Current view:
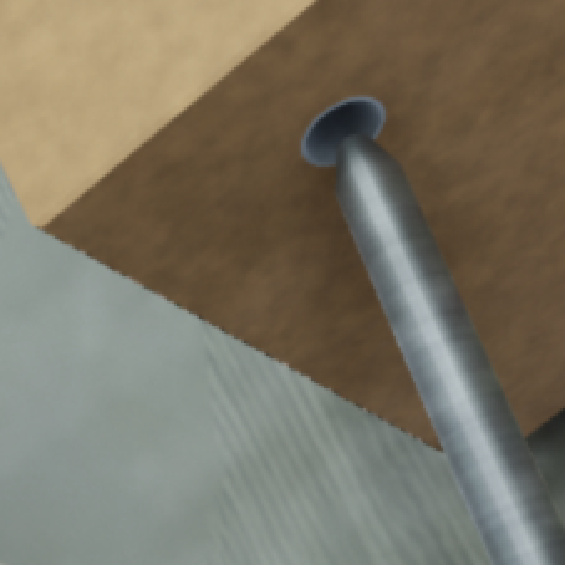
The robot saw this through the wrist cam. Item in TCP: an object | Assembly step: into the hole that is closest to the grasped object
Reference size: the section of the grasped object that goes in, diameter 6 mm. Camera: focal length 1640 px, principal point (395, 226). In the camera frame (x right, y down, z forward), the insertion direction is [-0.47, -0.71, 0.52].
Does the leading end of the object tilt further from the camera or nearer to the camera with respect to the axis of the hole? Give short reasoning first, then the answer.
If it were straight, the object would be seen about 55° from end-on
It's seen about 61° from end-on
Its rear end leans 61 - 55 = 6° further from the camera, so its leading end points nearer to the camera
Final answer: nearer

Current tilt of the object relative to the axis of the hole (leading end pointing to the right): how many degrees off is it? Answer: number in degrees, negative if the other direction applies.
9

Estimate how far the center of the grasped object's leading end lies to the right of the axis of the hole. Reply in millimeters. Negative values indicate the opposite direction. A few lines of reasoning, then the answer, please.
Leading end at (352, 142), hole at (343, 131)
Gap along the axis ≈ 1.2 mm
Pushed straight in, it lands at (345, 132)
Its miss has a component of 1.4 px to the right
Scale that way ≈ 12.02 px/mm
Offset = 1.4 / 12.02 = 0.1 mm
Final answer: 0.1

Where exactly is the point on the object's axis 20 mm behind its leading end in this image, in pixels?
(442, 348)

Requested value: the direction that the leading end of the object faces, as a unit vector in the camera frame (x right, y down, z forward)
[-0.36, -0.82, 0.44]

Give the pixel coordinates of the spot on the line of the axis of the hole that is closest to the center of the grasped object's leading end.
(349, 141)
